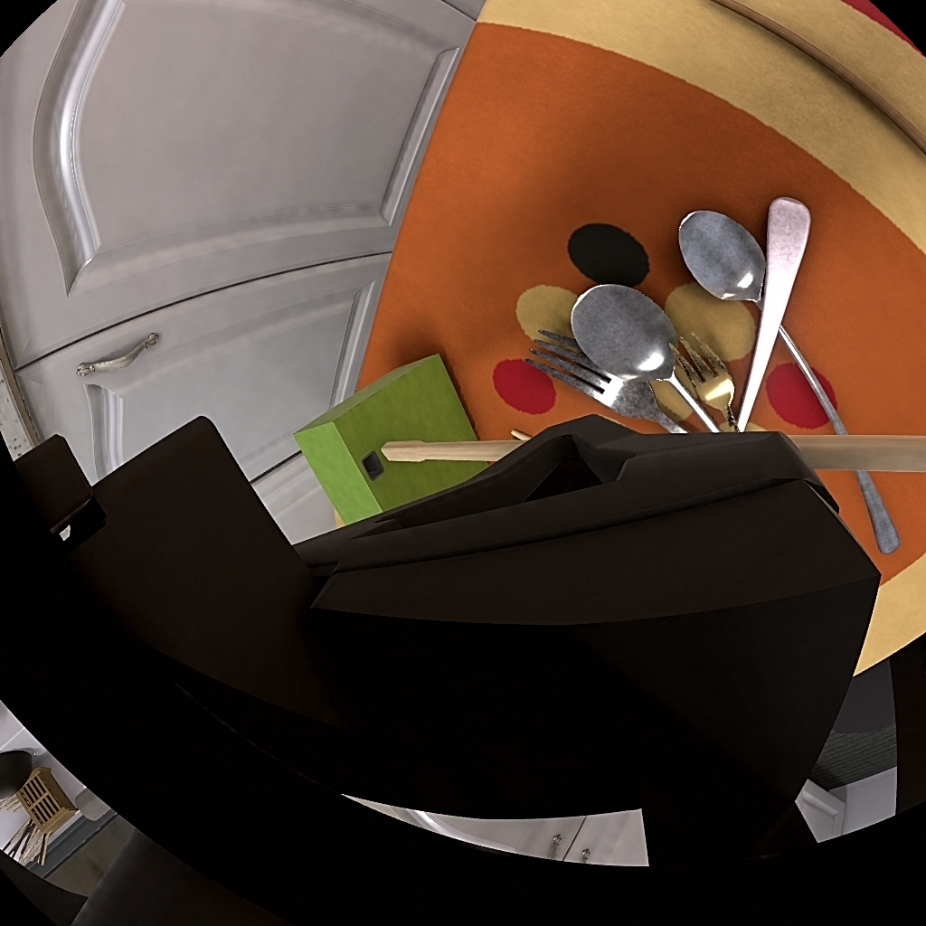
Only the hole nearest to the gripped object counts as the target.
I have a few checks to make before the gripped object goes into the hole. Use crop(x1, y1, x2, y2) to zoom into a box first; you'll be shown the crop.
crop(330, 400, 440, 510)
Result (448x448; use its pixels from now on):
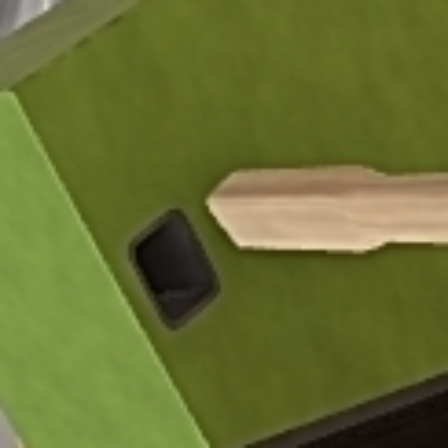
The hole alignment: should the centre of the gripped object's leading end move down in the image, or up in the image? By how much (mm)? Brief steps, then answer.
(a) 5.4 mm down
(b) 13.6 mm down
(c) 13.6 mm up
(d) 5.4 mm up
Leading end at (235, 209), hole at (174, 269)
Gap along the axis ≈ 13.5 mm
Pushed straight in, it lands at (157, 223)
Its miss has a component of 47.9 px up in the image
Scale that way ≈ 8.86 px/mm
Offset = 47.9 / 8.86 = 5.4 mm
=> a
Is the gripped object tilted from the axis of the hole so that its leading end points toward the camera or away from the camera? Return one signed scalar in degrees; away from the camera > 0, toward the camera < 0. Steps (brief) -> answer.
If it were straight, the gripped object would be seen about 41° from end-on
It's seen about 26° from end-on
Its tail end leans 41 - 26 = 15° toward the camera, so its leading end points away from the camera
=> 15
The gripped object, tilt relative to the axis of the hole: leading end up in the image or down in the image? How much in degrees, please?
Up, 5°
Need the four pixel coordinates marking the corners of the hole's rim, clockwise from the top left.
(129, 250), (178, 211), (218, 286), (171, 327)
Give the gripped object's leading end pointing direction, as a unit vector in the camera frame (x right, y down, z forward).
[-0.59, -0.02, 0.81]
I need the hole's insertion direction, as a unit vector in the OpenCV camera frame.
[-0.77, 0.10, 0.63]
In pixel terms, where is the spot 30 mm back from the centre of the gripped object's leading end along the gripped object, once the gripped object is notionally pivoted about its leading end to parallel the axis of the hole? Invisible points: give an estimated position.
(441, 172)
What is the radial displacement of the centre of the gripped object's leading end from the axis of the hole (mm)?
5.6 mm
